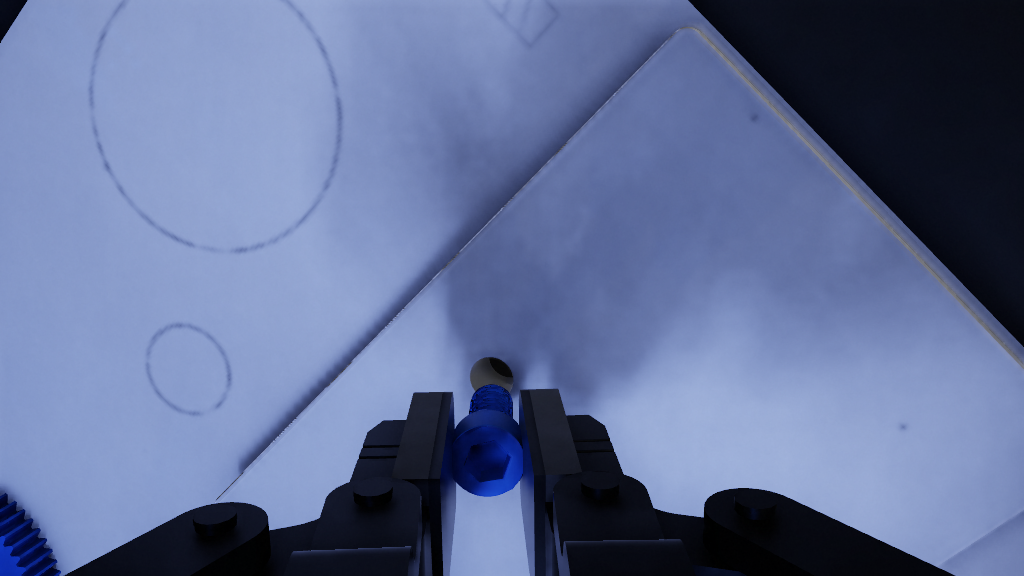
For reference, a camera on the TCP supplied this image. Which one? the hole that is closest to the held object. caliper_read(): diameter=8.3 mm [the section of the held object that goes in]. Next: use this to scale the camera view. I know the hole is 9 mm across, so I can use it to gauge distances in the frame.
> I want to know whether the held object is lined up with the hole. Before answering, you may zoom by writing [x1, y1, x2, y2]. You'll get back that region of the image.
[380, 290, 560, 470]
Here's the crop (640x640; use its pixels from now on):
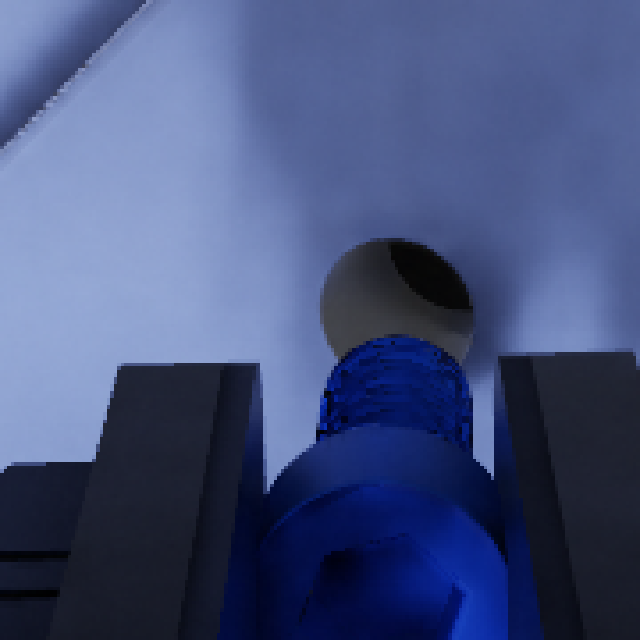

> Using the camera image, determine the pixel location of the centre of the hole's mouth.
(395, 316)

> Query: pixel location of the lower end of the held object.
(397, 403)

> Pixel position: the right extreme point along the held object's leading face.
(473, 404)

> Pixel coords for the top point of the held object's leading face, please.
(396, 331)

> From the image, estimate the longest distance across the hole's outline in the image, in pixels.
158

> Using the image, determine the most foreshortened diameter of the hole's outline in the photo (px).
141

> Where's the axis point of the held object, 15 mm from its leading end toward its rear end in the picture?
(387, 506)

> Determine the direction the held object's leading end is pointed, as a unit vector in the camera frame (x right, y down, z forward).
[0.01, -0.22, 0.97]

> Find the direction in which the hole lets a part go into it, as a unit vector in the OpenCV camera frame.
[0.25, -0.23, 0.94]

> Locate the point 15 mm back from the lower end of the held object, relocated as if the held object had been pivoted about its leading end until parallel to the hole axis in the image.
(317, 507)

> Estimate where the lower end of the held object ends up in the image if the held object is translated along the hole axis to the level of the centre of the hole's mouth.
(426, 366)

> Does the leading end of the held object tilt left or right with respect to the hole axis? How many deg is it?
14 degrees left

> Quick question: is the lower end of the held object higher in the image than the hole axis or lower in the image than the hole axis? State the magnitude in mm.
3 mm lower

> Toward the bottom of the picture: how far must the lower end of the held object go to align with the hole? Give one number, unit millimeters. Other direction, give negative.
-3
